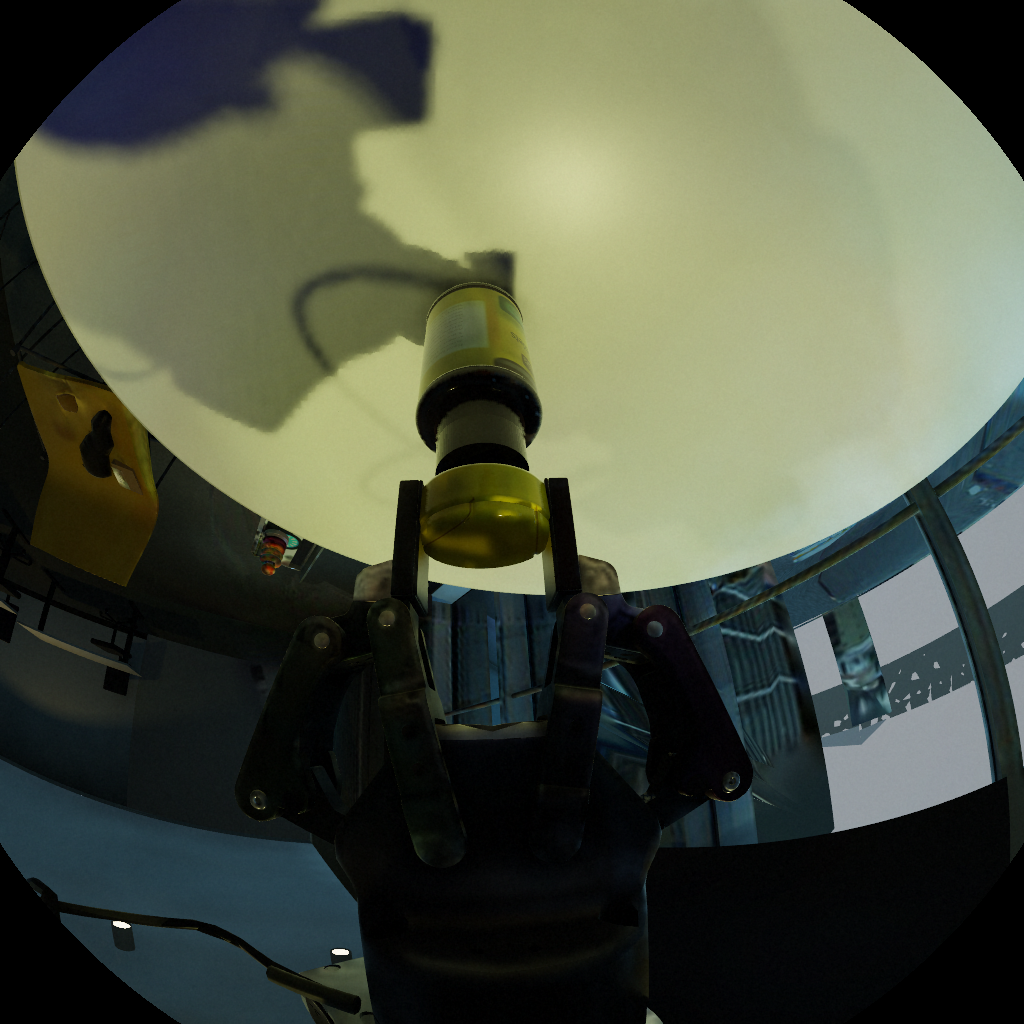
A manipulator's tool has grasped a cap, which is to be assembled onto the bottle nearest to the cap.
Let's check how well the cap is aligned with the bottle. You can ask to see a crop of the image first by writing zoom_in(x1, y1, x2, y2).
zoom_in(350, 380, 560, 590)
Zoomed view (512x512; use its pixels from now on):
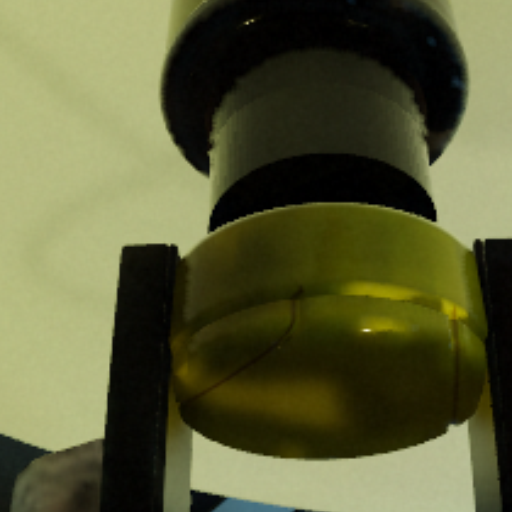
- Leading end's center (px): x=326, y=292
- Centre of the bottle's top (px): x=323, y=233
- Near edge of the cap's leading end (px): x=321, y=202
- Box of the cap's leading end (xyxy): [170, 202, 480, 362]
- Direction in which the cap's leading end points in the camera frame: [-0.07, -0.88, 0.48]
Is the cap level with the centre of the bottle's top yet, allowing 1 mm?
No
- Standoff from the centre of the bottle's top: 15 mm
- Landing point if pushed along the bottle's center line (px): x=322, y=205
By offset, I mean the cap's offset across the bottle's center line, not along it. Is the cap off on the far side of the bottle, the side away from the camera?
No
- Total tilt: 5°
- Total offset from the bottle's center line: 6 mm
